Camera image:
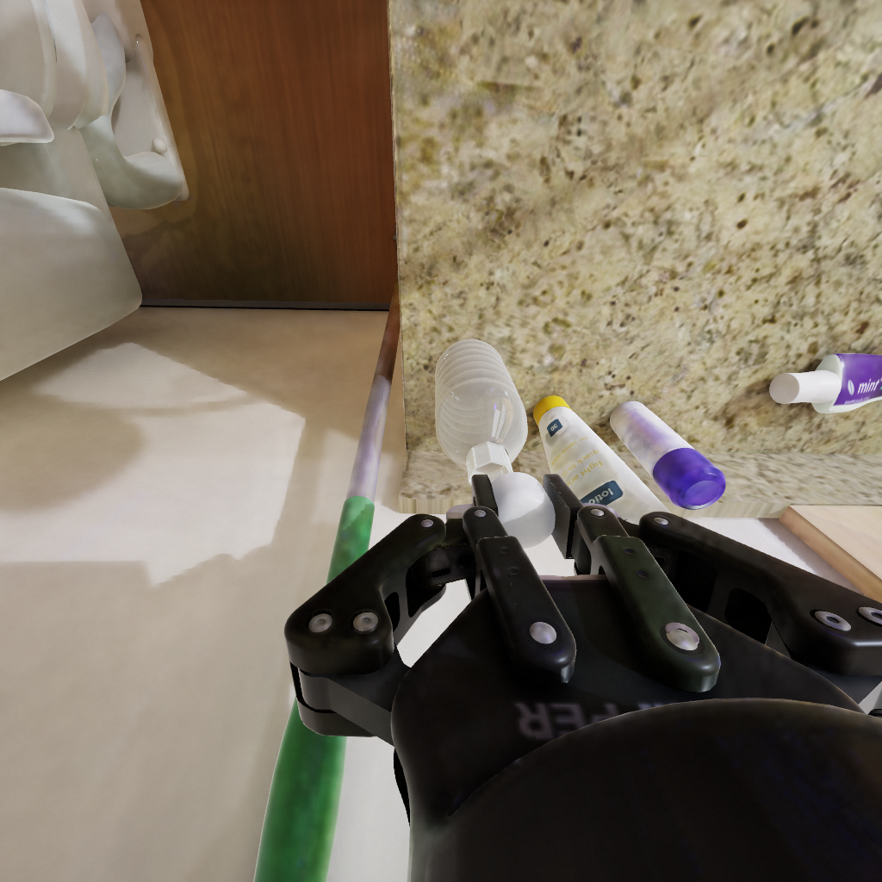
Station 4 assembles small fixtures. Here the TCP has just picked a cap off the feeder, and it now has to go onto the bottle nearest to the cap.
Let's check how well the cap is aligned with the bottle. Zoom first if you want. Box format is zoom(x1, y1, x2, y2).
zoom(430, 440, 570, 580)
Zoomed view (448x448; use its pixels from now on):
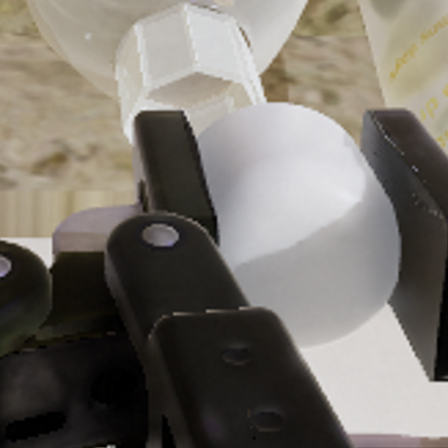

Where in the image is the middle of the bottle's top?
(196, 125)

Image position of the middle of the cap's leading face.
(270, 193)

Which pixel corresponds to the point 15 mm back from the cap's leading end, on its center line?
(291, 240)

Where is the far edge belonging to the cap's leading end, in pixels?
(291, 279)

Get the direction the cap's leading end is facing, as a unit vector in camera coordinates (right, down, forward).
[0.01, -0.26, 0.97]

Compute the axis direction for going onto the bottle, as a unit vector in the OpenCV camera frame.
[0.00, -0.51, 0.86]

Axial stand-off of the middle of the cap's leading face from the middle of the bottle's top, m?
0.0156 m

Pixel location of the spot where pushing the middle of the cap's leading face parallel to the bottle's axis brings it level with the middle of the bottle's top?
(253, 129)

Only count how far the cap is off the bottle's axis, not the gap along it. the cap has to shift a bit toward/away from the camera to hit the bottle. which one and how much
toward, 3.1 mm

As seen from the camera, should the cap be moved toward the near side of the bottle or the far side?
near

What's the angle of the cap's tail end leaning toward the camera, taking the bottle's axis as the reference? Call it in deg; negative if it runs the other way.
15

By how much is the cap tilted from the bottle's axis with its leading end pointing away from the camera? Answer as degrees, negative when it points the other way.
15

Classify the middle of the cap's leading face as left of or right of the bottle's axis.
right
